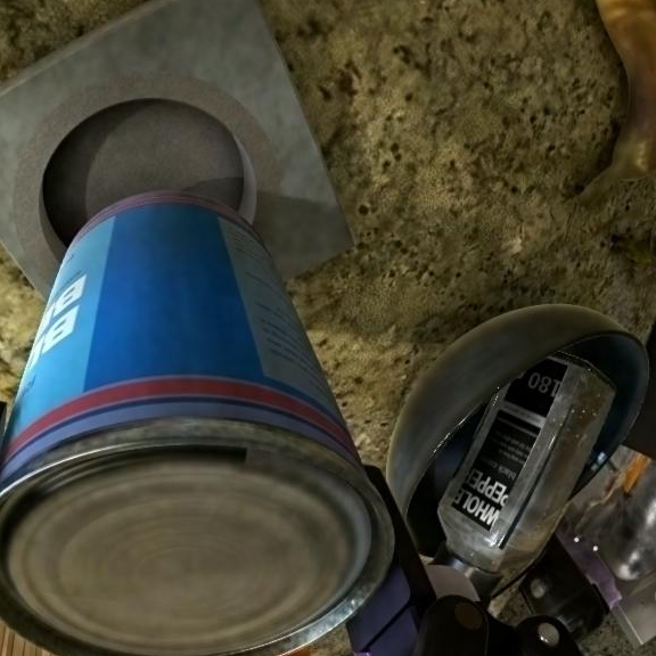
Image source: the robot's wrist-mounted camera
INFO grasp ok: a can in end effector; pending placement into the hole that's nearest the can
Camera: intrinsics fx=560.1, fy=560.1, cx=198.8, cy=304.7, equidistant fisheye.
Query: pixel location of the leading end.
(167, 292)
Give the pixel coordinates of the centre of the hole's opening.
(149, 206)
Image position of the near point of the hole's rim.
(123, 101)
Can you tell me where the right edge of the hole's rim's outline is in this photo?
(255, 180)
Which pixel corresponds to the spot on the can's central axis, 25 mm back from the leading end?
(169, 331)
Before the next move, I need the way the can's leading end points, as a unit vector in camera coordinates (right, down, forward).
[-0.07, -0.47, 0.88]
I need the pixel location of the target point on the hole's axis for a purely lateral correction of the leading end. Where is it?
(154, 225)
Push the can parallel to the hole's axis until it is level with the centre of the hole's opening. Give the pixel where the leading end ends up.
(161, 270)
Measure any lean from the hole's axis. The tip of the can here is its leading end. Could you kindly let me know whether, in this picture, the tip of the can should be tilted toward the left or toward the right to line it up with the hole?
The tip should be tilted toward the left.
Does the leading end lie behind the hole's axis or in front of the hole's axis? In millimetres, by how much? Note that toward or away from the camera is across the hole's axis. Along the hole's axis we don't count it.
25.2 mm behind
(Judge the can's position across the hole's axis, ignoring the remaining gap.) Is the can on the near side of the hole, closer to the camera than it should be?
No
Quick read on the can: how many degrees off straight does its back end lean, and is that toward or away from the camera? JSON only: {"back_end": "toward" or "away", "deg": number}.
{"back_end": "toward", "deg": 5}
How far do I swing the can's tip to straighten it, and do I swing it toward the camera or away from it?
5°, toward the camera
